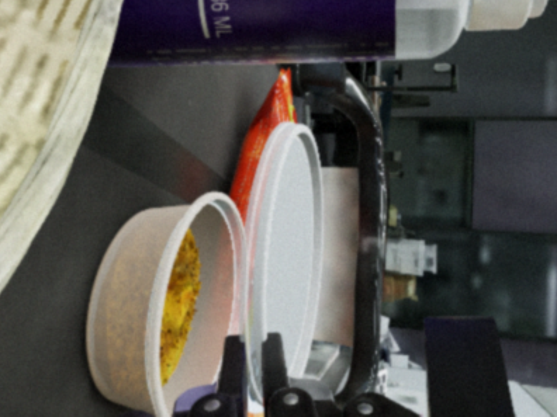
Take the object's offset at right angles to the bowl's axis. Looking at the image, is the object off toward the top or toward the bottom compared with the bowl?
It's off toward the top of the image.
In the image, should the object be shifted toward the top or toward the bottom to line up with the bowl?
Toward the bottom
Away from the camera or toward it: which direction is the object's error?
Toward the camera.
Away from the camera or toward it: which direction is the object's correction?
Away from the camera.
